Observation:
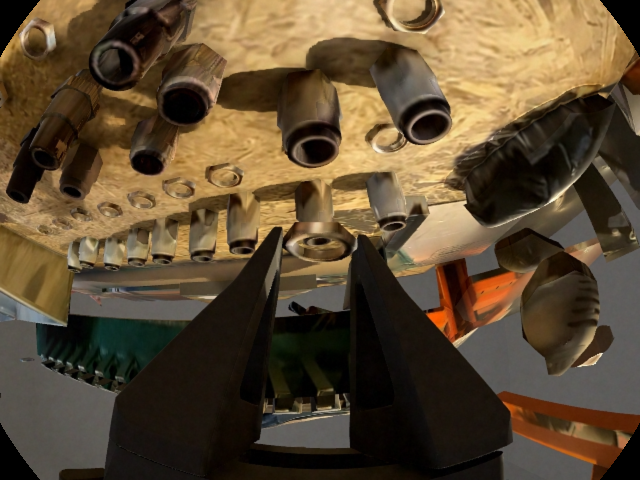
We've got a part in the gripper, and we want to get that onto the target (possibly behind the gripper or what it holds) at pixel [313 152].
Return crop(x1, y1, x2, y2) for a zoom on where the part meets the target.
crop(220, 90, 420, 290)
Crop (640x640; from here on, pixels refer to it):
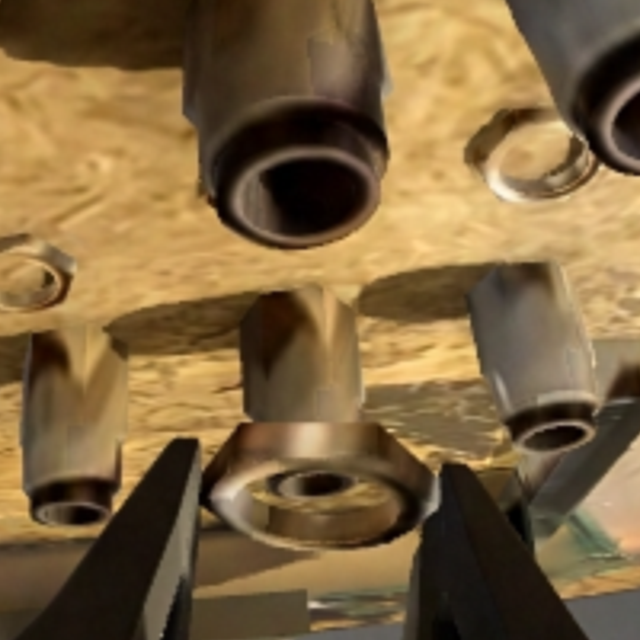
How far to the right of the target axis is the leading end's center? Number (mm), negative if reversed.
-1.1
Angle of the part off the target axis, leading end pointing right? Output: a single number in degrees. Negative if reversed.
8
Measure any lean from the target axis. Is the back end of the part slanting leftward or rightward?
It slants leftward.
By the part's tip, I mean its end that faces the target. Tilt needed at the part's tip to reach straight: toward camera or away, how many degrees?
Toward, 8°
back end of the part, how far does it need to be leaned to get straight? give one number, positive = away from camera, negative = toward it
+8°
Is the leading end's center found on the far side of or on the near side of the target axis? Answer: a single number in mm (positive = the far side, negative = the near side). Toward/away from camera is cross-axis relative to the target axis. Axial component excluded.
9.2
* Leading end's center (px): [318, 479]
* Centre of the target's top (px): [298, 200]
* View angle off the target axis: 50°
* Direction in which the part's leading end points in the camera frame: [0.05, -0.89, 0.46]
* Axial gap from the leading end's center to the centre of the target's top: 34.2 mm
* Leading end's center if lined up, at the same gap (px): [324, 448]
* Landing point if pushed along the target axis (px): [295, 244]
